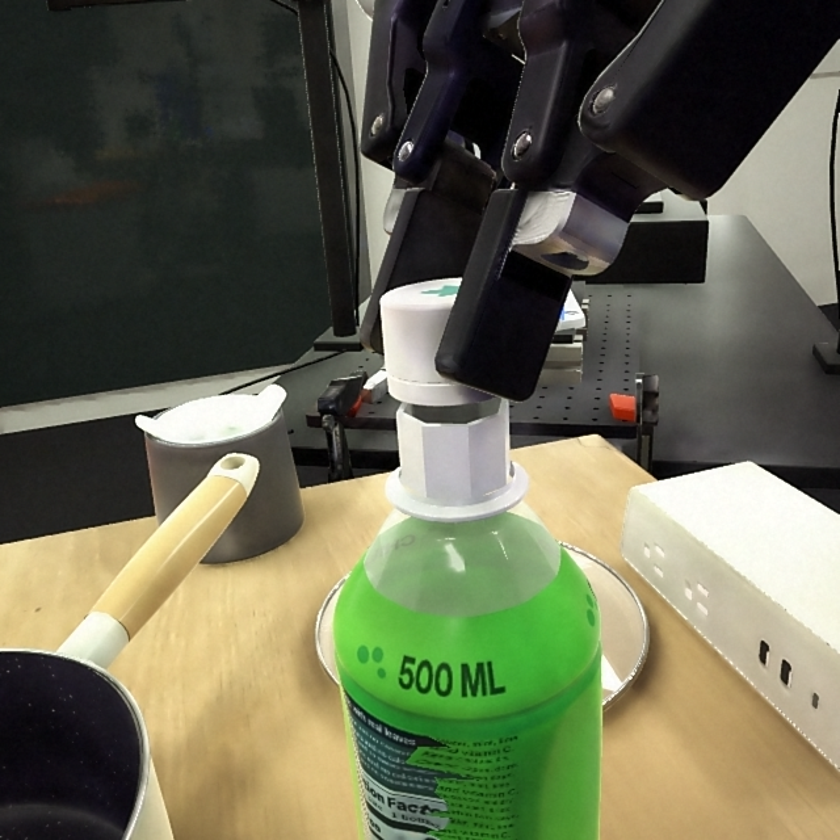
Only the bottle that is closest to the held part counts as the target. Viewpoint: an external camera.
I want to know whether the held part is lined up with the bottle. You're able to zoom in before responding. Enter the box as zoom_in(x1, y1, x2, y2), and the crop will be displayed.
zoom_in(330, 240, 540, 450)
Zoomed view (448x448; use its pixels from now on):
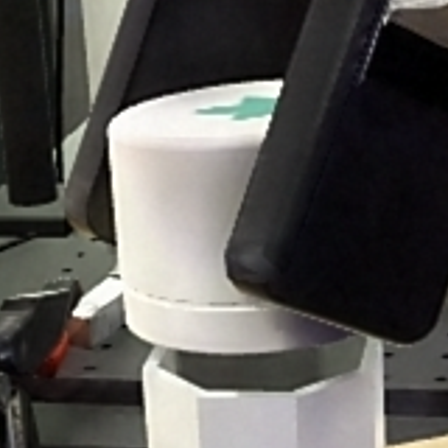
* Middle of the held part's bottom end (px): (271, 306)
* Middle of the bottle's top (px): (263, 351)
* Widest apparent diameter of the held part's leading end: 291 px
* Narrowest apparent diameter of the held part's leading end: 87 px
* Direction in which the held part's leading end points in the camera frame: [0.10, 0.94, 0.34]
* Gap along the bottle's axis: 3.4 mm
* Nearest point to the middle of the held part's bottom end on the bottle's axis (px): (261, 320)
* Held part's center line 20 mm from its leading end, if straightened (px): (261, 115)
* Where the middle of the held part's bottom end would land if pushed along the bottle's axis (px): (272, 337)

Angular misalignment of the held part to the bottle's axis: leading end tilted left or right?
Right

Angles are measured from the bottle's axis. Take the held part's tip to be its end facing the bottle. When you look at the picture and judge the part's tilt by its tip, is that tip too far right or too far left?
The tip is too far right.

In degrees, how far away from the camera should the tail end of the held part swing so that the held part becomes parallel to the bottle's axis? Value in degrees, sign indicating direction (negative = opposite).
-3

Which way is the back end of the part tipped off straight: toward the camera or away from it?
The back end is tipped away from the camera.

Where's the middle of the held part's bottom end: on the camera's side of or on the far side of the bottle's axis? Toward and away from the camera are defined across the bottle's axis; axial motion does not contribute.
Far side

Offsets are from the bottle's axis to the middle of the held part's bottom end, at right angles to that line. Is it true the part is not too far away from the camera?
No
